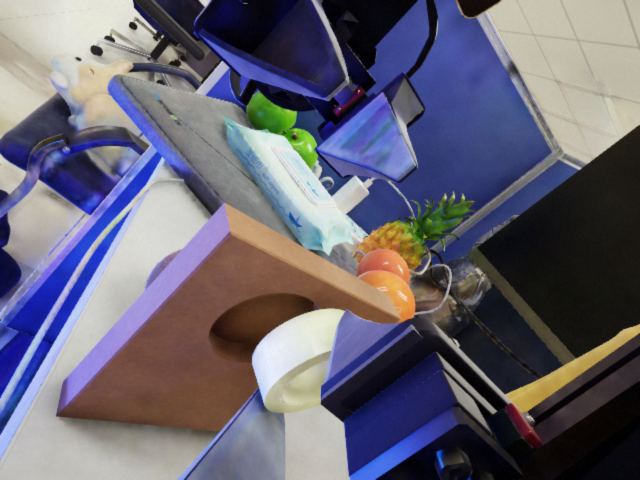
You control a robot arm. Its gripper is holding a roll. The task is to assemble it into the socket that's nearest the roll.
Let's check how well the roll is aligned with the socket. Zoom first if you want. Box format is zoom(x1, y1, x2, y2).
zoom(150, 150, 480, 480)
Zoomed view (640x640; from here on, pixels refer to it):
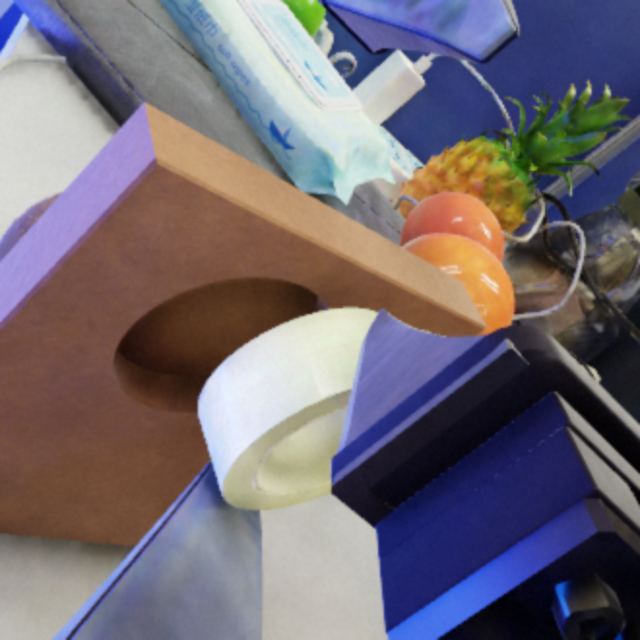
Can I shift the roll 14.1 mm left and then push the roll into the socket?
No. Swing the roll's tail end 6 deg left and 4 deg to the near side, pivoting on its leading end. Then make that move, and guide it straight in.
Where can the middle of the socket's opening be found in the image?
[226, 350]
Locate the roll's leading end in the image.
[300, 374]
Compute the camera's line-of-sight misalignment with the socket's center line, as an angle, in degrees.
55
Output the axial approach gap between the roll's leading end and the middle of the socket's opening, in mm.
12.3
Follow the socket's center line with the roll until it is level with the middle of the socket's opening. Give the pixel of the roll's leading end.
[286, 329]
